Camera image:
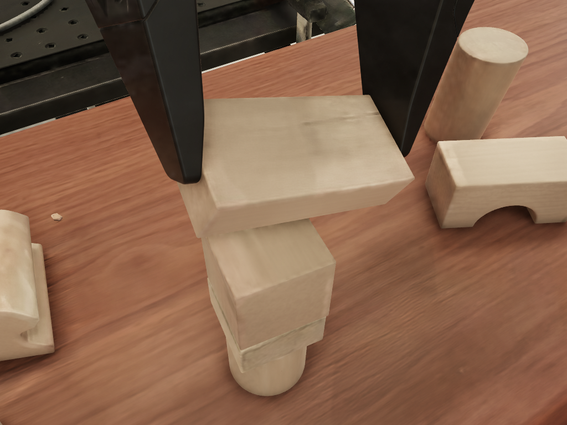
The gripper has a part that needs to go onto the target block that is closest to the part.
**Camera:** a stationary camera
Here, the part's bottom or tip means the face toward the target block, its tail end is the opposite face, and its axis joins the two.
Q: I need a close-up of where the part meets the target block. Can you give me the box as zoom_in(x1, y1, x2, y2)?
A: zoom_in(140, 40, 470, 370)
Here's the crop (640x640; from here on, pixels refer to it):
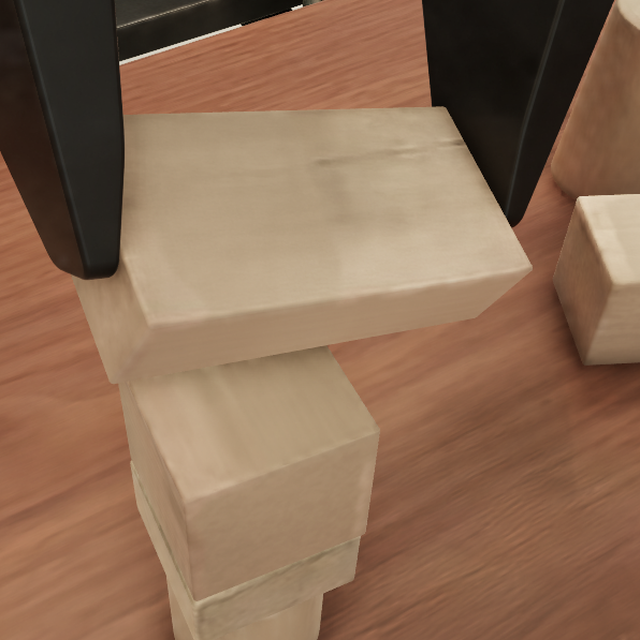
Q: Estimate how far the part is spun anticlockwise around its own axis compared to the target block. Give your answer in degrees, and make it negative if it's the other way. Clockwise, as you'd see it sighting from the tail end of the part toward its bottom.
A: +0.9
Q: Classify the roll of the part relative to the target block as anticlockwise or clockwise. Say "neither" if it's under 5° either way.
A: neither
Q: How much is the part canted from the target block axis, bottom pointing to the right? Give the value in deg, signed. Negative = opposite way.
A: -24.3
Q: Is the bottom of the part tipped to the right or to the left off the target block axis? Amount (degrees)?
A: left, 24.3°
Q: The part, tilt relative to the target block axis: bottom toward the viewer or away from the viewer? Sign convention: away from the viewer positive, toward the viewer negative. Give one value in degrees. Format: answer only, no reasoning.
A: +9.3
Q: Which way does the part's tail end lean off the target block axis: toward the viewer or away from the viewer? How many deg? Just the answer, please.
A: toward, 9.3°
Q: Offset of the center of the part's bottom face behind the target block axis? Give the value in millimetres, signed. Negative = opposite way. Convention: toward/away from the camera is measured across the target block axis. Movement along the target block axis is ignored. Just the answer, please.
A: +11
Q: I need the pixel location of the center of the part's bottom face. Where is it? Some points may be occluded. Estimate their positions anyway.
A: [274, 257]
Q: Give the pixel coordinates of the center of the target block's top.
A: [243, 386]
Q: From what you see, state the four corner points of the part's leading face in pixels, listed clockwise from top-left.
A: [36, 185], [396, 163], [476, 319], [109, 386]
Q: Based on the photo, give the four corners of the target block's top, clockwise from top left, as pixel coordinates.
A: [108, 348], [292, 286], [386, 426], [184, 505]
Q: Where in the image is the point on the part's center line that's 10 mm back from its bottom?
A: [306, 216]
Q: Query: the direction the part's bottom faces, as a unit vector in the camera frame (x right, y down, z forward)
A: [-0.43, 0.48, 0.76]
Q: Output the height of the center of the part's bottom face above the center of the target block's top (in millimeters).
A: 15 mm
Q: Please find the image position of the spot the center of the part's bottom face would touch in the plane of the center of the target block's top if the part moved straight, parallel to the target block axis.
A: [273, 331]
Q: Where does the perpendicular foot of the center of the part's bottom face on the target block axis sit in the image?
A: [242, 313]
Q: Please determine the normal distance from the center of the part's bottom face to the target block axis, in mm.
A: 11 mm
